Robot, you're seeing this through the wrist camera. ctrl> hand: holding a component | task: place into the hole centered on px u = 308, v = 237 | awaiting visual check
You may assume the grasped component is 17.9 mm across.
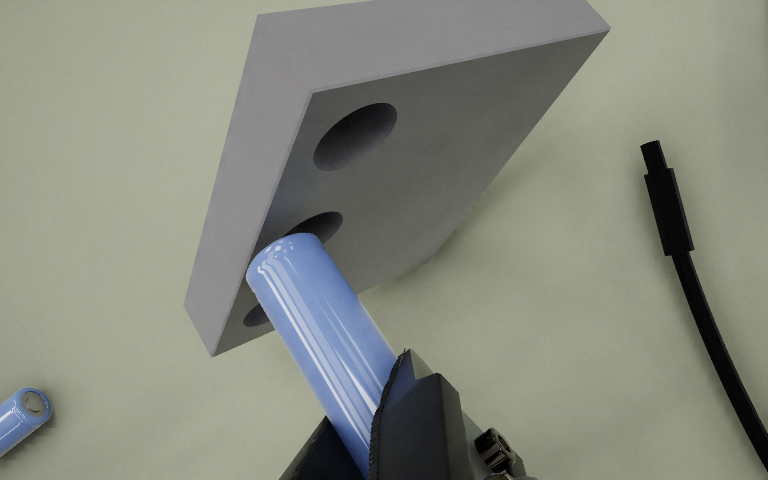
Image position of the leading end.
(281, 256)

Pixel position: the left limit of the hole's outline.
(273, 258)

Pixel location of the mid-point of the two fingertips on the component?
(378, 387)

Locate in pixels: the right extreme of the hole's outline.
(342, 216)

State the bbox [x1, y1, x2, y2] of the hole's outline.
[272, 211, 342, 261]

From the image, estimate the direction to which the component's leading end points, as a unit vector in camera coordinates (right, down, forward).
[-0.54, -0.76, 0.37]

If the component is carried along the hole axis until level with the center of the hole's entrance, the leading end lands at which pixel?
(268, 236)

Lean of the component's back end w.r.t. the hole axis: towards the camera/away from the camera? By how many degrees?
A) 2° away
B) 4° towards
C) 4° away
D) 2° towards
B

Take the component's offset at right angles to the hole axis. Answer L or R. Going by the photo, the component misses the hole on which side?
L

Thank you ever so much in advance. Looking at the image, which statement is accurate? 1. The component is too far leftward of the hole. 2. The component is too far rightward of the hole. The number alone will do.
1

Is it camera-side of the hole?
Yes.

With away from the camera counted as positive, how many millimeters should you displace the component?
12.9 mm
